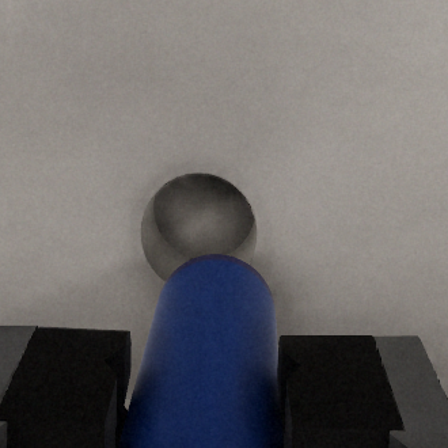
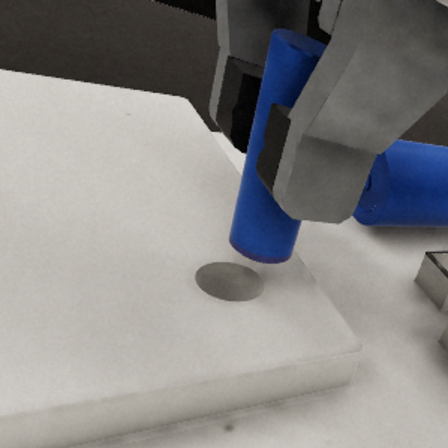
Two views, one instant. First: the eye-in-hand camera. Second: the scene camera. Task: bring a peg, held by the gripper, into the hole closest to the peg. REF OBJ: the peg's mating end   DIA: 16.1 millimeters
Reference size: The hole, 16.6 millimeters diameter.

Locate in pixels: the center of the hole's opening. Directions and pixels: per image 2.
[231, 280]
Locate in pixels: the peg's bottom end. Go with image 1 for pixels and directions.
[216, 312]
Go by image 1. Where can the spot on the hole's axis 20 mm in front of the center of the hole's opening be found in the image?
[186, 283]
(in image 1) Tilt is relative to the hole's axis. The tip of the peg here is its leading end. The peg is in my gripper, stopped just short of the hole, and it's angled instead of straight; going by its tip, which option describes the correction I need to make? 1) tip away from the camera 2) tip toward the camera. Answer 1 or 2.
1
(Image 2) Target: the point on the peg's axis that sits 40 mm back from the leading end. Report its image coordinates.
[298, 92]
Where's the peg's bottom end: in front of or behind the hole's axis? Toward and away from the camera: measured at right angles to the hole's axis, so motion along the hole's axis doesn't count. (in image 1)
behind
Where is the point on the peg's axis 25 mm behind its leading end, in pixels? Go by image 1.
[204, 429]
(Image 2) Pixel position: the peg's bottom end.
[260, 247]
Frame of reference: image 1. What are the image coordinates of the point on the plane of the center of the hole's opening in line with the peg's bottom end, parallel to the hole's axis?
[218, 290]
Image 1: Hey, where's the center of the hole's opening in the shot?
[198, 232]
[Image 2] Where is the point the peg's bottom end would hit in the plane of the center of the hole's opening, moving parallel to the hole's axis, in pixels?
[256, 271]
